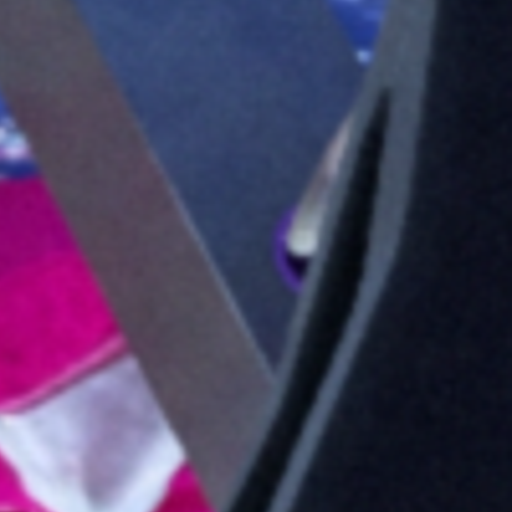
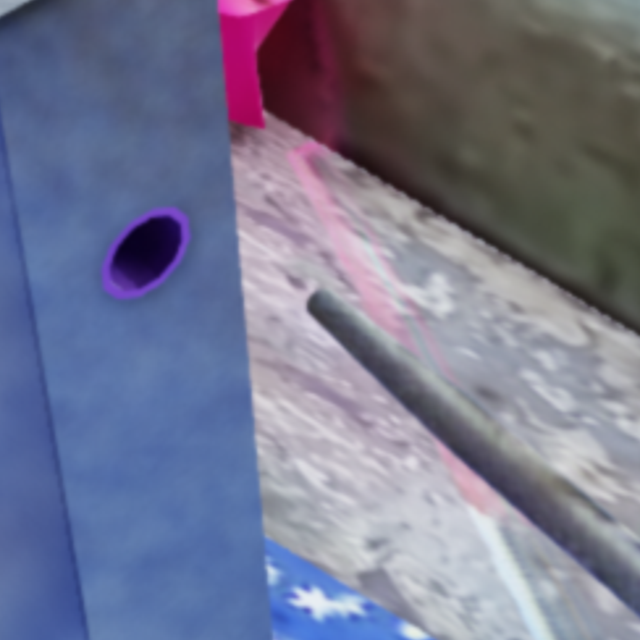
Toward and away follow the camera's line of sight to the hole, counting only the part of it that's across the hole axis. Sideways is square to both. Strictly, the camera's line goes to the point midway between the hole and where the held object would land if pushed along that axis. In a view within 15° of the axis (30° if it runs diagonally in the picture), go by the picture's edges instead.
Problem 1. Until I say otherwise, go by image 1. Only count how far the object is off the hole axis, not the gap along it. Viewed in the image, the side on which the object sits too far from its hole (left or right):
Left
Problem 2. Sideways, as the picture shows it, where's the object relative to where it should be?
Too far left
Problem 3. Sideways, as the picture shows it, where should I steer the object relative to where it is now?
Further right
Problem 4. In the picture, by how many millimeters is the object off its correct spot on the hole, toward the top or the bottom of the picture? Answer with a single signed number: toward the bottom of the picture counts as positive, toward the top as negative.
+4 mm
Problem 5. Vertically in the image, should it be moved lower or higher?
Higher
